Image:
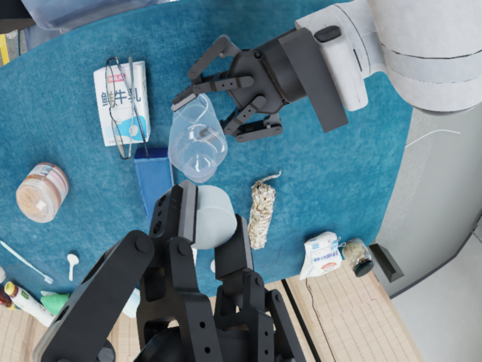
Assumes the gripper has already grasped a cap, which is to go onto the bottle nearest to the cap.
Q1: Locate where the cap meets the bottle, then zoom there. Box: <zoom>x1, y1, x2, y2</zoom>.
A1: <zoom>120, 90, 280, 250</zoom>
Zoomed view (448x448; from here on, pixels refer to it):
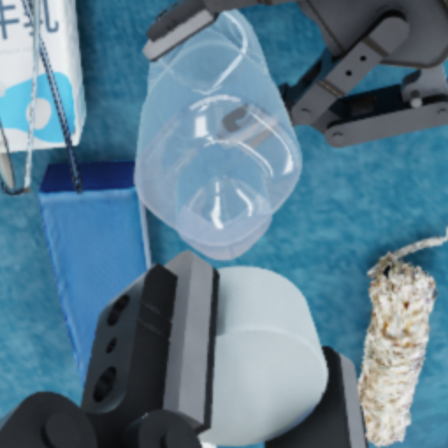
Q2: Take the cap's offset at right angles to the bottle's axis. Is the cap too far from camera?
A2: No
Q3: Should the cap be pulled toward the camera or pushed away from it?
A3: pushed
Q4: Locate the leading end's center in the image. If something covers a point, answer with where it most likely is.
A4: (233, 331)
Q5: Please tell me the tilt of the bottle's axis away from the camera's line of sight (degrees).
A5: 31 degrees
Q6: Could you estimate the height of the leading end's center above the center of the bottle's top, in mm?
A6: 58.0 mm
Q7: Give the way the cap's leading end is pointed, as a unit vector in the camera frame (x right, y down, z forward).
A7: [-0.24, -0.57, 0.79]
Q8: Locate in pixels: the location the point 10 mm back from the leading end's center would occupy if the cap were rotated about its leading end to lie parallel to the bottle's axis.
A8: (238, 363)
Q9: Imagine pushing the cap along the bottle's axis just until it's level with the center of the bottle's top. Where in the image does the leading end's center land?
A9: (214, 199)
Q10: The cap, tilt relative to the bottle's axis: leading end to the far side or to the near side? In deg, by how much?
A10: near side, 1 degree
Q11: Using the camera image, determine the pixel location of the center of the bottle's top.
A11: (224, 220)
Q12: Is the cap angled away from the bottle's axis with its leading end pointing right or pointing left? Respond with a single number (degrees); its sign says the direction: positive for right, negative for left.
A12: -1
